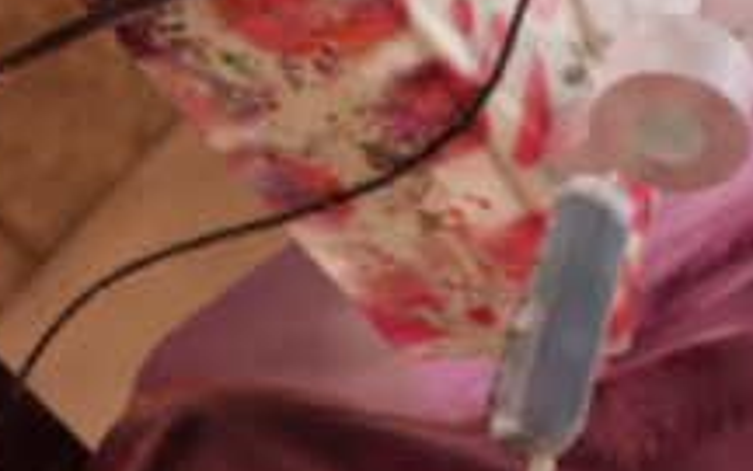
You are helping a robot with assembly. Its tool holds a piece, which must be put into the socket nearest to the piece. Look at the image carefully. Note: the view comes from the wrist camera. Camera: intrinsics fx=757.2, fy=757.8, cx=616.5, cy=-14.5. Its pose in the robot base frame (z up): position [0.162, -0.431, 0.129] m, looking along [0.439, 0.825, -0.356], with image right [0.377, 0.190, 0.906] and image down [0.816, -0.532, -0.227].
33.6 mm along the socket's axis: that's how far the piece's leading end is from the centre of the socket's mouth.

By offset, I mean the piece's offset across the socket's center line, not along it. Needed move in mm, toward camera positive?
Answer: -6 mm

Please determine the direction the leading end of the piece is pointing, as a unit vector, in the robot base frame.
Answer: [-0.14, 0.99, 0.09]

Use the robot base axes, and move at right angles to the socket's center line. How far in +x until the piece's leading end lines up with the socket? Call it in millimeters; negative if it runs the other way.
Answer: +13

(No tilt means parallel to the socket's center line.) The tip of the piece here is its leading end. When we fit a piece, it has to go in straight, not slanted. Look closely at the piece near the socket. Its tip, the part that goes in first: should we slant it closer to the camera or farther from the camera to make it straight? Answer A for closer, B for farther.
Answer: B

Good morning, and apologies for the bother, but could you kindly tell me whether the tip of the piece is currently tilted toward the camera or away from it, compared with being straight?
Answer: Toward

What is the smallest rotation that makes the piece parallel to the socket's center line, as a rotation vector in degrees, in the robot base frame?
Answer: [-5, 0, -8]

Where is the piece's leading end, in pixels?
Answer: (599, 191)

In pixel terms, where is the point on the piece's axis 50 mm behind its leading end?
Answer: (548, 380)

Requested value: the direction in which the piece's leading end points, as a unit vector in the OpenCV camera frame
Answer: [0.21, -0.66, 0.72]

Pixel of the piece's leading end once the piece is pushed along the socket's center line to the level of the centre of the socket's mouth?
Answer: (621, 109)

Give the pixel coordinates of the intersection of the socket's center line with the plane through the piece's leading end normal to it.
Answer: (650, 220)
